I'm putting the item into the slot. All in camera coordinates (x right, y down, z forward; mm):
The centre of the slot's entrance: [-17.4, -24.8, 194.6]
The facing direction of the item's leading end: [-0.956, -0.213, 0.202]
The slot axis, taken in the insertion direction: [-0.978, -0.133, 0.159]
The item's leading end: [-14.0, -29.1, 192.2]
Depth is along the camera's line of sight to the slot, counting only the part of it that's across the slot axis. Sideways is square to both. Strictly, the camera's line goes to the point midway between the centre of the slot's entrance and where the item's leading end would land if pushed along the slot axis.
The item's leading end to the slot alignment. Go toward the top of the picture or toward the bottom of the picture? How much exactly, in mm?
down, 4.9 mm
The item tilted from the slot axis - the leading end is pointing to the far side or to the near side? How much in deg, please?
far side, 3.1°
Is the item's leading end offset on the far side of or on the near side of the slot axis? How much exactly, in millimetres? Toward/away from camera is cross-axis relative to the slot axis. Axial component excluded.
near side, 1.3 mm
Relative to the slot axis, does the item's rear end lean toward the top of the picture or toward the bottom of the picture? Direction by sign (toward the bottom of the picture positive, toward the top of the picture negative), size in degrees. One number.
4.3
